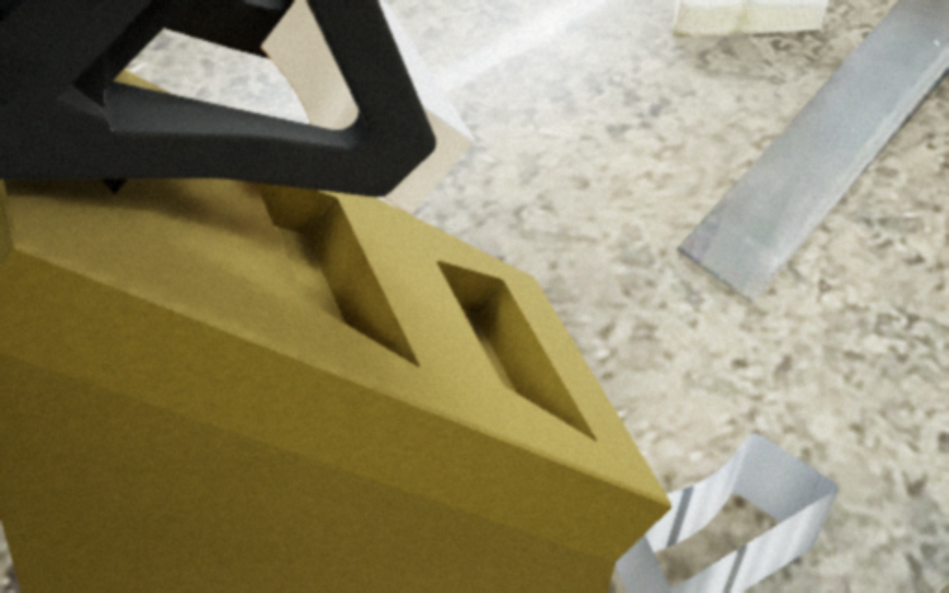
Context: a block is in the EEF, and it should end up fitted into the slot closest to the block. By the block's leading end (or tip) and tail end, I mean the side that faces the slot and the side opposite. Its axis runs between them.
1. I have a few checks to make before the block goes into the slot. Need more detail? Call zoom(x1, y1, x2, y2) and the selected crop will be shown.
zoom(10, 0, 600, 590)
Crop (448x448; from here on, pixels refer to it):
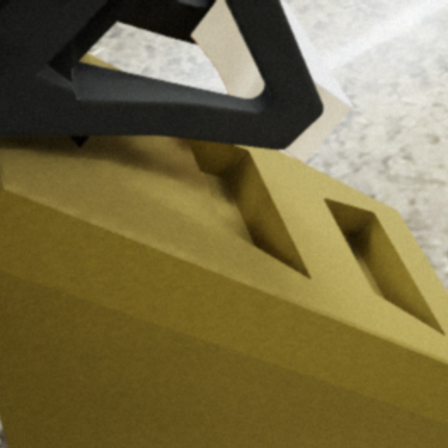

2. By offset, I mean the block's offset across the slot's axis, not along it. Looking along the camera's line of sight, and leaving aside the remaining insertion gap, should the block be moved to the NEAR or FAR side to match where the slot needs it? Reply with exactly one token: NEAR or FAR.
NEAR

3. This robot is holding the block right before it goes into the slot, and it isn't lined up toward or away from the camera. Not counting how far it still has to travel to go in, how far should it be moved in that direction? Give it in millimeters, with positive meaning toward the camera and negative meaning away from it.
+4 mm

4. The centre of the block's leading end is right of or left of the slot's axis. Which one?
left

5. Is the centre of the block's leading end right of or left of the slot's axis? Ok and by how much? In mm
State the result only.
16 mm left

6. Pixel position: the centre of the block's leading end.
(242, 90)

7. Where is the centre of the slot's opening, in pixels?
(241, 194)

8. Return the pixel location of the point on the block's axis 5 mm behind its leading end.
(254, 75)

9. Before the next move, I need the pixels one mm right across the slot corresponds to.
4.1

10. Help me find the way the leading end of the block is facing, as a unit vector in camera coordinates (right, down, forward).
[-0.63, 0.71, 0.32]

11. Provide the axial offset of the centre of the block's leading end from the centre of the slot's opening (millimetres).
19

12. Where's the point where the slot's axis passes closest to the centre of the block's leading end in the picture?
(289, 137)

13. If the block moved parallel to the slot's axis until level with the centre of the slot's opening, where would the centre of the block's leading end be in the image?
(195, 147)
